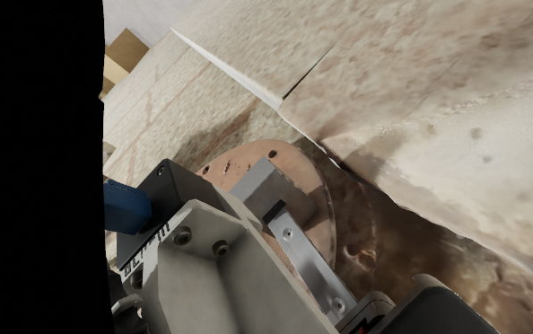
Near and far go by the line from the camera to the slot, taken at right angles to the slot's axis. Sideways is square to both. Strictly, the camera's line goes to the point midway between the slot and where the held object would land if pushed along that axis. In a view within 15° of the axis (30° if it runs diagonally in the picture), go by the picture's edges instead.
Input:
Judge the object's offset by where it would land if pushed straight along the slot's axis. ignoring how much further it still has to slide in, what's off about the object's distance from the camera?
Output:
it's too far
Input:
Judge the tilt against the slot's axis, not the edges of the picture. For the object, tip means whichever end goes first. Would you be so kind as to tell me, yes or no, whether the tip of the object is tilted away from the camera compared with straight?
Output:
No
